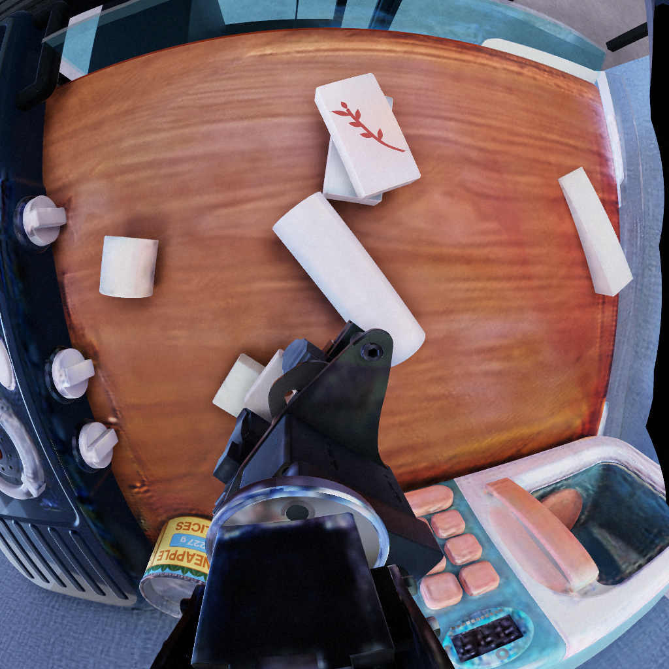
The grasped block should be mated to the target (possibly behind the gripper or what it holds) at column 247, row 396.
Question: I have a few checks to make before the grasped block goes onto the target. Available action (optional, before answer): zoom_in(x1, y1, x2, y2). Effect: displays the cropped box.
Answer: zoom_in(110, 240, 380, 510)
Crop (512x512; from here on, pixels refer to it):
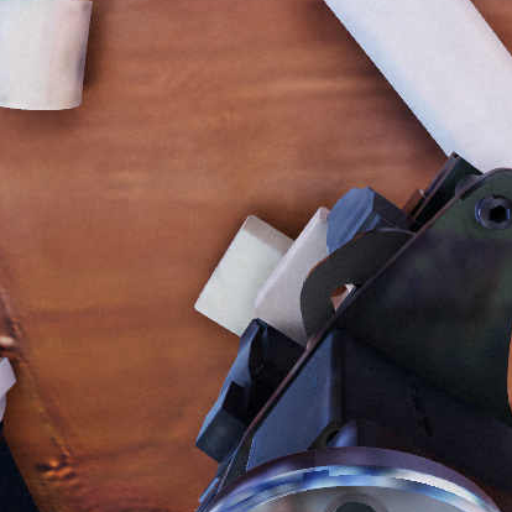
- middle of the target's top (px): (261, 297)
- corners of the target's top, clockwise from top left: (242, 227), (334, 284), (280, 361), (191, 308)
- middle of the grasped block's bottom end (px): (332, 280)
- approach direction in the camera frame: [-0.11, -0.22, 0.97]
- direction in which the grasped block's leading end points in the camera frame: [-0.13, -0.18, 0.98]
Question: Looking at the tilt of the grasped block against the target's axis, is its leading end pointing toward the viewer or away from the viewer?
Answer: away
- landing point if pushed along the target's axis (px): (333, 277)
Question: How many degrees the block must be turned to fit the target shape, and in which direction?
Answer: 3° counterclockwise
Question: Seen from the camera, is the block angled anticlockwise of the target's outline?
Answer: No
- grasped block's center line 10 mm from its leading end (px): (332, 292)
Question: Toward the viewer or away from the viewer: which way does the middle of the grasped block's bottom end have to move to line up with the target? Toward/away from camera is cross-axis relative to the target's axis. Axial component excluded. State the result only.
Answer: away
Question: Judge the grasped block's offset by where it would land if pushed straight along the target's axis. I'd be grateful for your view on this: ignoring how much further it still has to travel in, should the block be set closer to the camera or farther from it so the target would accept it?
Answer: farther
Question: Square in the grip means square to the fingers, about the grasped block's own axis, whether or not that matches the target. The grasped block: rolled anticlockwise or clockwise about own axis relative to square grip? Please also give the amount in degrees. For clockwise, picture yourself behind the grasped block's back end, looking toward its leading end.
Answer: clockwise, 1°
